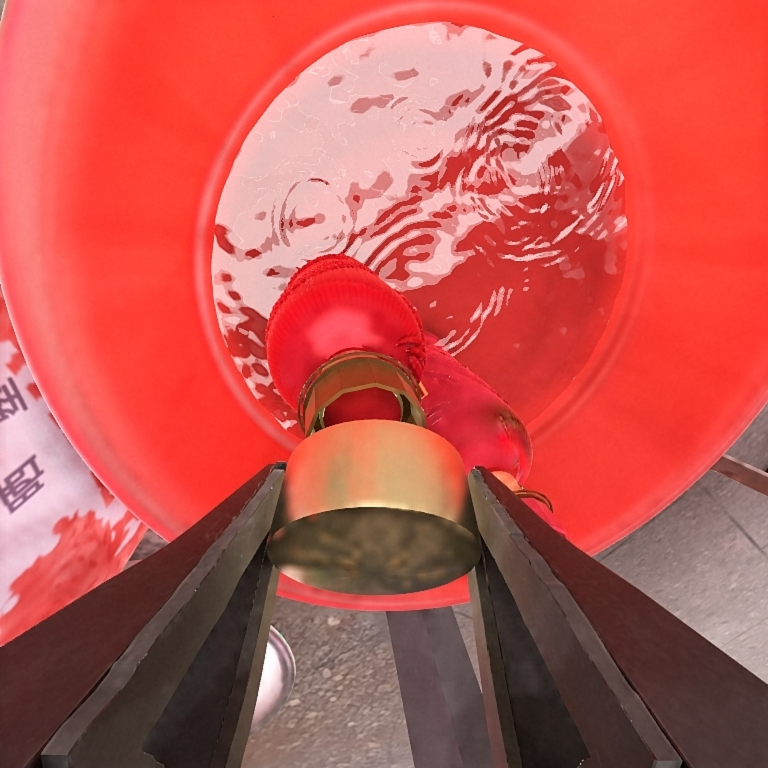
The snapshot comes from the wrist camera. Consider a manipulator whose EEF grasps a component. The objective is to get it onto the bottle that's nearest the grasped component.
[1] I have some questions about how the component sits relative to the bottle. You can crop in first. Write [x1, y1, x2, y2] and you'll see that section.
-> [230, 280, 550, 600]
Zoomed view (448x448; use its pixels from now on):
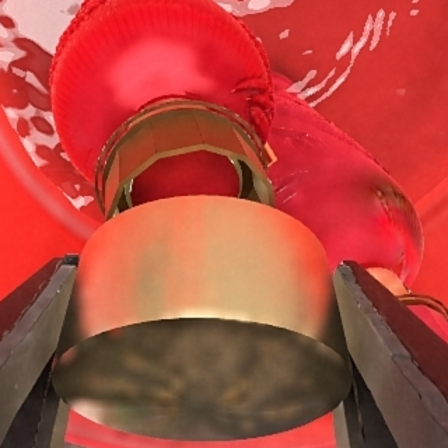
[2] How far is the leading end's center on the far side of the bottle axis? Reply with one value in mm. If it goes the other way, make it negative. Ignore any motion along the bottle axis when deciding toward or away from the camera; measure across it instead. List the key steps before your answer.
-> Leading end at (204, 274), bottle at (194, 222)
Gap along the axis ≈ 25.4 mm
Pushed straight on, it lands at (187, 204)
Its miss has a component of 19.2 px nearer to the camera
Scale that way ≈ 3.45 px/mm
Offset = 19.2 / 3.45 = 5.6 mm
Answer: -5.6
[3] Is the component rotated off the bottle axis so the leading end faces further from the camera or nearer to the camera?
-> nearer
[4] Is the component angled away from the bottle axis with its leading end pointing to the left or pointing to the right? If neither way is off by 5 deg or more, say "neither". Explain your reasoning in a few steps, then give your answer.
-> Leading end at (204, 274)
20 mm back along its center line: (202, 379)
If it were straight, that would be at (224, 357)
The difference has a component of 27.2 px to the left
At about 6.19 px/mm, that's 27.2 / 6.19 = 4.4 mm
Its tail end leans asin(4.4 / 20) = 13° that way, so its leading end points to the right
Answer: right
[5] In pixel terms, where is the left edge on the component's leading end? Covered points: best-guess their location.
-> (85, 283)
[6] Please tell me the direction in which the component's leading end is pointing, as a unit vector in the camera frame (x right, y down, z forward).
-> [0.00, -0.68, 0.73]
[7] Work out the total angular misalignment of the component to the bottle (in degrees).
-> 19 deg
